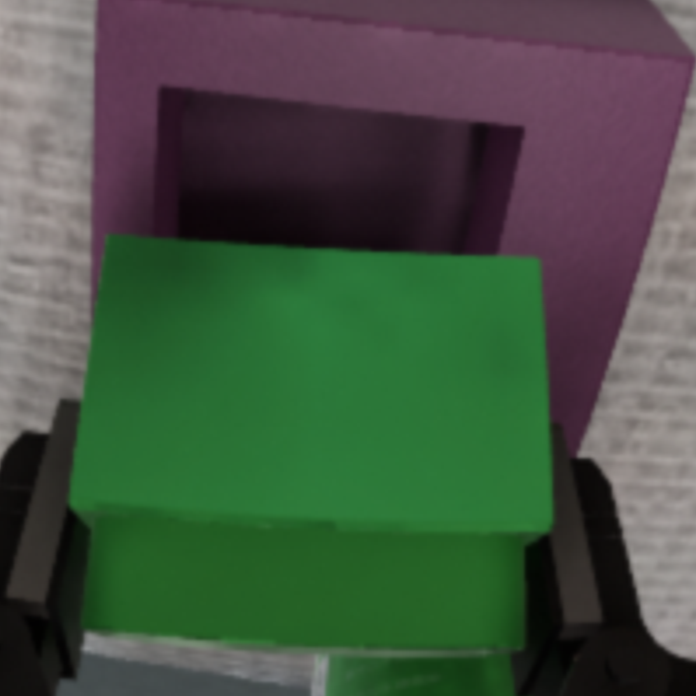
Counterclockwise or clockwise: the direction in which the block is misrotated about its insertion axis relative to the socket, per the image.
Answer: counterclockwise
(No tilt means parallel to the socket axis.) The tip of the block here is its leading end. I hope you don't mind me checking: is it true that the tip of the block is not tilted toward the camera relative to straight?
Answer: No
